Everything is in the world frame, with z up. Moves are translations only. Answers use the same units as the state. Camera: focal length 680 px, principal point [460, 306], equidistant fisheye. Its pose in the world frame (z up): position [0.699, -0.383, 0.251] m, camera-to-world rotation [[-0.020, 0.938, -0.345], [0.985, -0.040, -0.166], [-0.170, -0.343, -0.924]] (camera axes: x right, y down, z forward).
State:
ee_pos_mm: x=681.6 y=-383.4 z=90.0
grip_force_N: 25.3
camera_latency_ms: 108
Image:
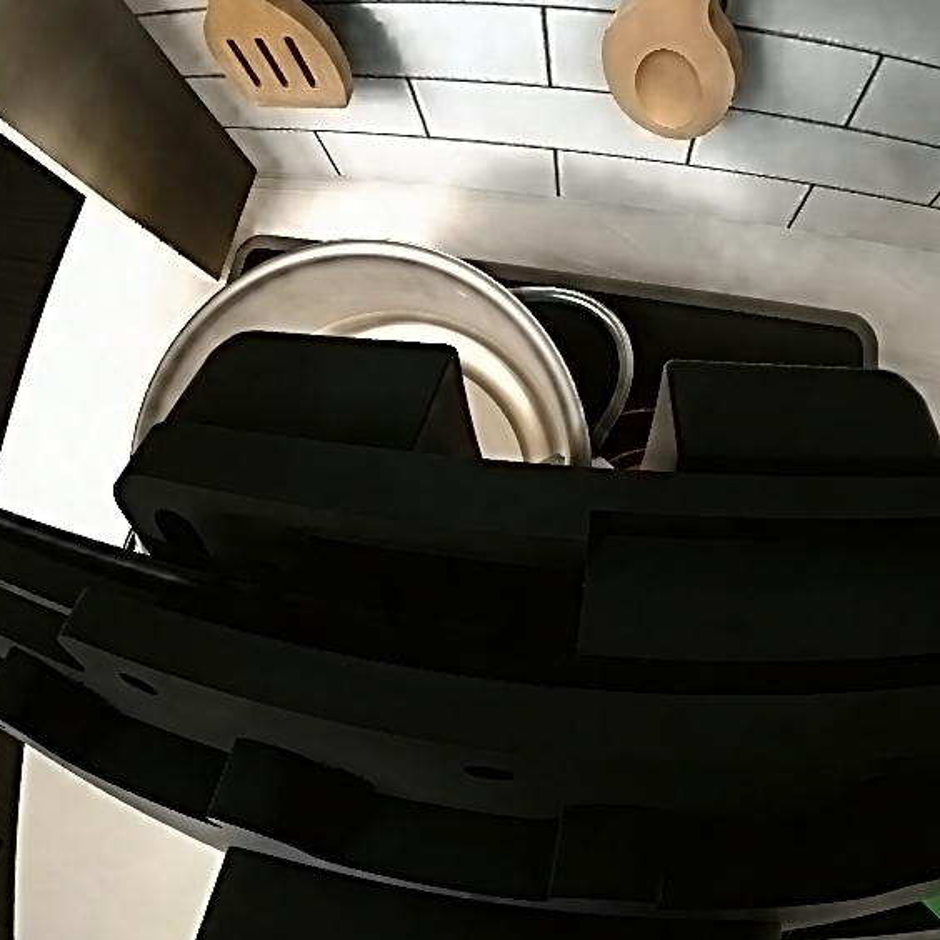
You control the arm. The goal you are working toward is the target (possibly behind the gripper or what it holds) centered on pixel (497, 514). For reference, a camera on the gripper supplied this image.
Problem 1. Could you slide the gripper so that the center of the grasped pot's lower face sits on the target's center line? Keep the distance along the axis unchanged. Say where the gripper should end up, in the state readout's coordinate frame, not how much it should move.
x=687.6 y=-355.0 z=90.0

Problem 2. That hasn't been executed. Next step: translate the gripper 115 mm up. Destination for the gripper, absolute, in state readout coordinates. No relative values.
x=681.6 y=-383.4 z=205.0
